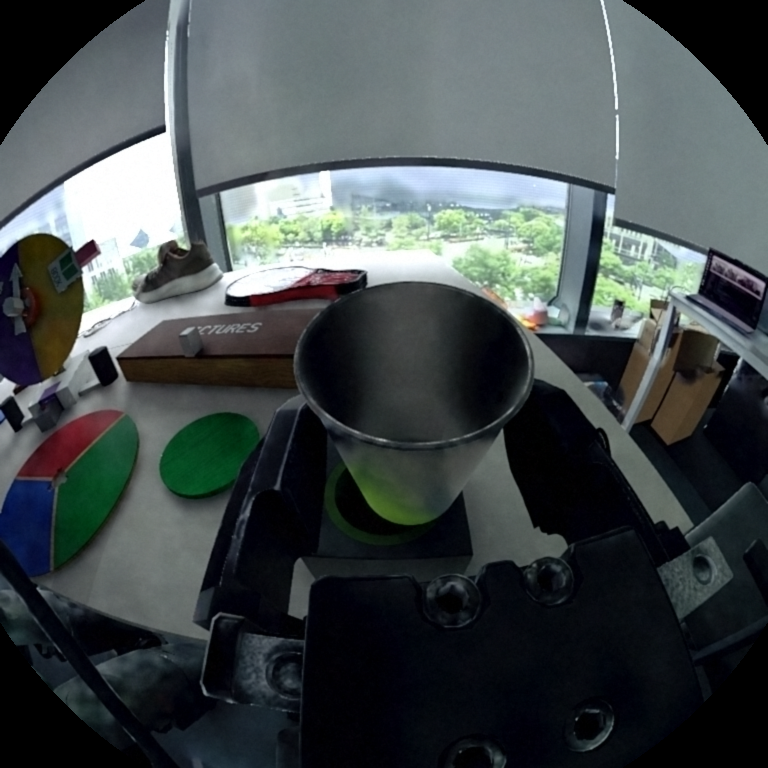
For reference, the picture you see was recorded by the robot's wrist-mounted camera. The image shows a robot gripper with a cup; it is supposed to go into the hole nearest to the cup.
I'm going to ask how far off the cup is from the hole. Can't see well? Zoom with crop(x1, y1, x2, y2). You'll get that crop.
crop(190, 200, 570, 580)
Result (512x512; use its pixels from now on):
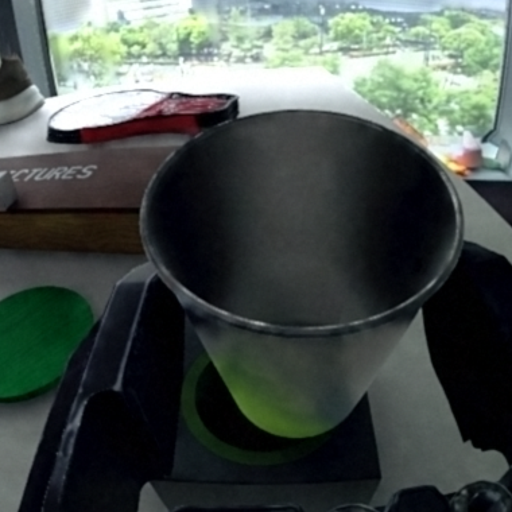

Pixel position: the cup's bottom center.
(296, 376)

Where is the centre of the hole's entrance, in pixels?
(263, 390)

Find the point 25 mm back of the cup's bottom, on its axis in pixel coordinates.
(298, 341)

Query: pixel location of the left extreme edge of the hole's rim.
(195, 390)

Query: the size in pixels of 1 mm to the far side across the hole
2.3

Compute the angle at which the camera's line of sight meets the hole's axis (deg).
35

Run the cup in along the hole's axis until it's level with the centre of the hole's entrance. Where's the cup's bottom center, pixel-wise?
(296, 389)

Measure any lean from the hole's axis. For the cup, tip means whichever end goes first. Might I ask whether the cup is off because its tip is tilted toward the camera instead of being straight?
No

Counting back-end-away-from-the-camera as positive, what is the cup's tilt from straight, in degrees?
-13 degrees
